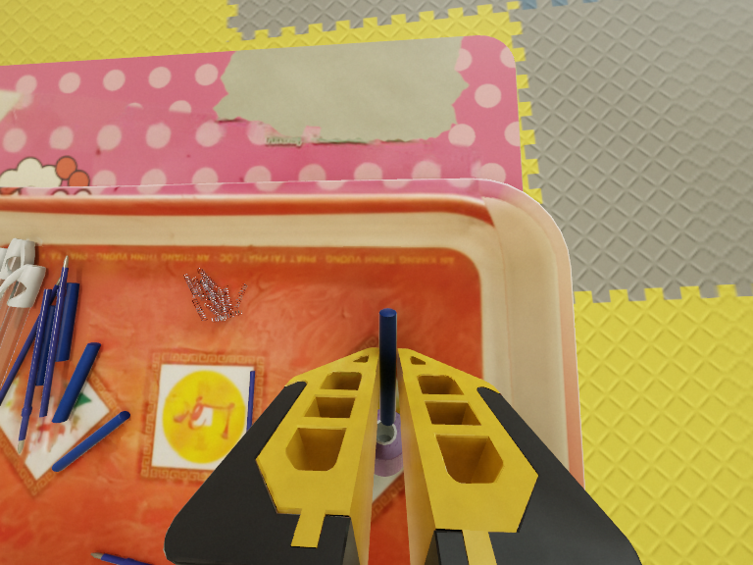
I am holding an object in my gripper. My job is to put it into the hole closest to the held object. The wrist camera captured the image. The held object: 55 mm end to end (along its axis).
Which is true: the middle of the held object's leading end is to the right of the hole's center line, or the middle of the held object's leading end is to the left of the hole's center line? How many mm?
Right, 2 mm
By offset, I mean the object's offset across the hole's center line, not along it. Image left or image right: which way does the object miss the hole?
Image right
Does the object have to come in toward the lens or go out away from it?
out
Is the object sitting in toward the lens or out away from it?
in
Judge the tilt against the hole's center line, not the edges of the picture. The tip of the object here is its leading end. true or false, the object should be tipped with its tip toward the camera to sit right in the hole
false
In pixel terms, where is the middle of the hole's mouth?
[384, 431]
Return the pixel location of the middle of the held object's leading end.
[387, 419]
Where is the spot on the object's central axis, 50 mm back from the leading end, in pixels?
[387, 323]
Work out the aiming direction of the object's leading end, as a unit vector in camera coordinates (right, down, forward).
[0.02, 0.94, 0.35]
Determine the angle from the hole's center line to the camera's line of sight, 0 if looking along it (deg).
31°
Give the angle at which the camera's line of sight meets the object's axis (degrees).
38°
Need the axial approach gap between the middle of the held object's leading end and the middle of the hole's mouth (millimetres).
13 mm
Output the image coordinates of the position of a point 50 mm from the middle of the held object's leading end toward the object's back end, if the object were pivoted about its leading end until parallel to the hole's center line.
[388, 330]
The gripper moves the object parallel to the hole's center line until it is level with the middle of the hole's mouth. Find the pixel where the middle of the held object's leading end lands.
[387, 437]
